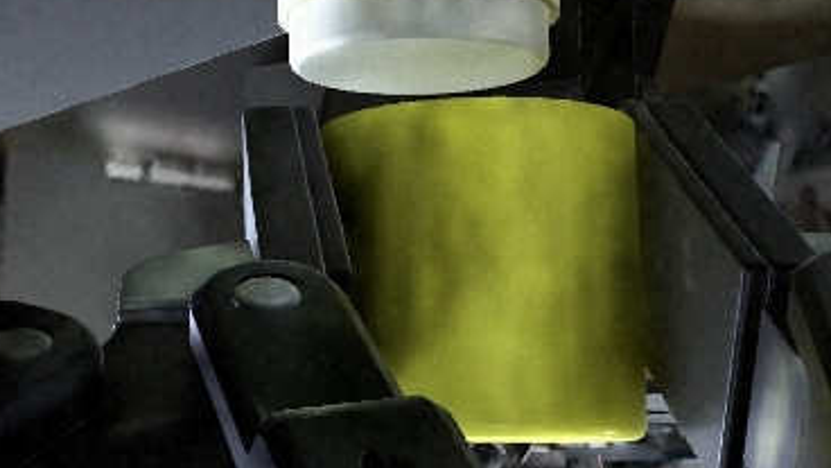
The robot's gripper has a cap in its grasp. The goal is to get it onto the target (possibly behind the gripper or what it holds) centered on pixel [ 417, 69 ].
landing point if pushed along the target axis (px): x=473, y=77
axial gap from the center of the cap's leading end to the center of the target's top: 5 mm
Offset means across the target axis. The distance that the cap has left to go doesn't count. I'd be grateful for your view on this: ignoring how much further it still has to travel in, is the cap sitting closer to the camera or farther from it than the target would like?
farther
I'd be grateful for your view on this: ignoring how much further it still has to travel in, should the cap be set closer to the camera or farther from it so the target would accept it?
closer
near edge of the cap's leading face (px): x=476, y=96
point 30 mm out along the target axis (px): x=421, y=383
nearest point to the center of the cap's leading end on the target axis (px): x=418, y=121
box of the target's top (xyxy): [290, 36, 549, 97]
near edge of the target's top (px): x=415, y=36
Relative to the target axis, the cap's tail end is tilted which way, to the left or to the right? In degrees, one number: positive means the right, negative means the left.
1
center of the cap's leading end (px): x=473, y=129
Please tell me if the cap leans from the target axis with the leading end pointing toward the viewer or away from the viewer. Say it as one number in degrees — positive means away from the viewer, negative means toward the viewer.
0
